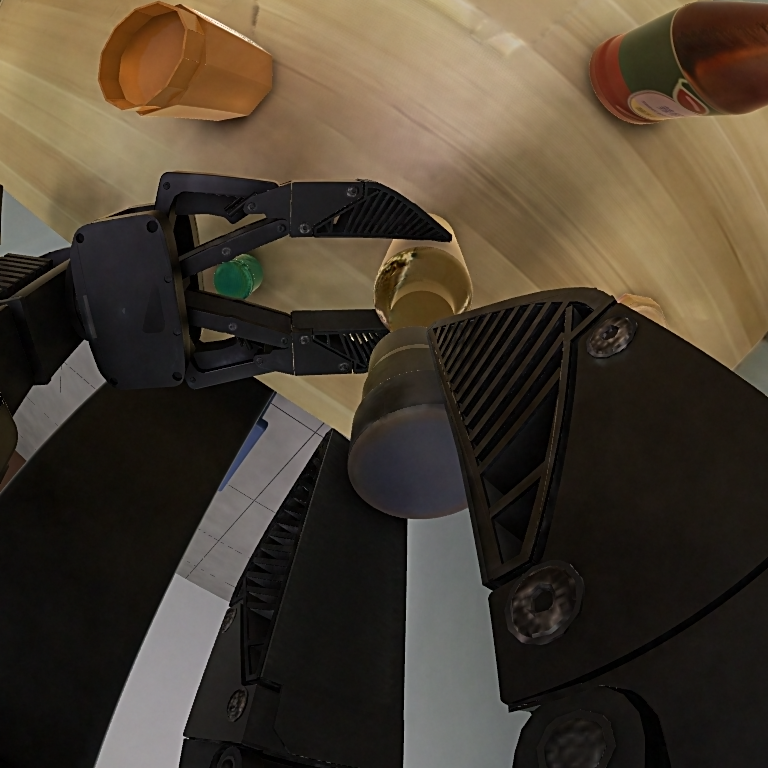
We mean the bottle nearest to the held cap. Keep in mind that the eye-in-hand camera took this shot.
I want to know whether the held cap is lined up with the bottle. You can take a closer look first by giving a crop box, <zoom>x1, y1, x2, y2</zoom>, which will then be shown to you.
<zoom>300, 230, 580, 510</zoom>
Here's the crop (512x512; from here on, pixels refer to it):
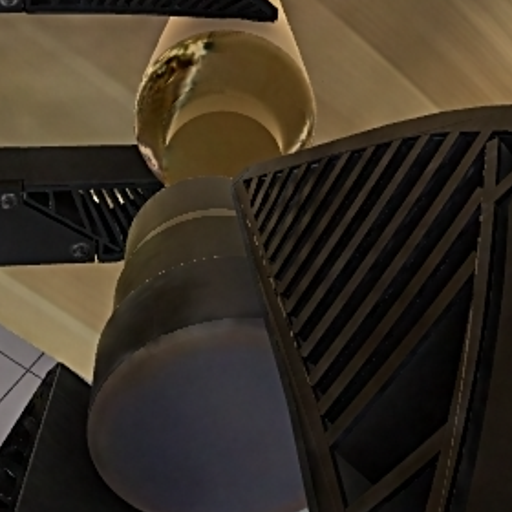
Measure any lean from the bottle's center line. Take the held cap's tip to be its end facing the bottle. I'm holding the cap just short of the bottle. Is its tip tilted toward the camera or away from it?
Away from the camera.
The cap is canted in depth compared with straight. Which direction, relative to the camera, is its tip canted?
Away from the camera
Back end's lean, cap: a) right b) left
a
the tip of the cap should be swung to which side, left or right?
right
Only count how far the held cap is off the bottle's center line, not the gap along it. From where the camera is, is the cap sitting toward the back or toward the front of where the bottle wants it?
back
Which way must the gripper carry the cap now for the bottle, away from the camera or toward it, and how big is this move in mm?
Toward the camera, 0.9 mm.
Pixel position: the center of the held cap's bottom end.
(207, 249)
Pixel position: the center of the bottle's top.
(222, 168)
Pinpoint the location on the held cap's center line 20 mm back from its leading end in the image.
(218, 316)
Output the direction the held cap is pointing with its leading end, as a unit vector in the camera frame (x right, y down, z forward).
[-0.01, -0.51, 0.86]
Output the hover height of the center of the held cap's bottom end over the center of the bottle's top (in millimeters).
31.5
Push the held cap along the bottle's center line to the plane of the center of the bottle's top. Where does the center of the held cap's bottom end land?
(214, 172)
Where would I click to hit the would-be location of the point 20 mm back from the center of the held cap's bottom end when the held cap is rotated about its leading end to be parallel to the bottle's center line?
(201, 321)
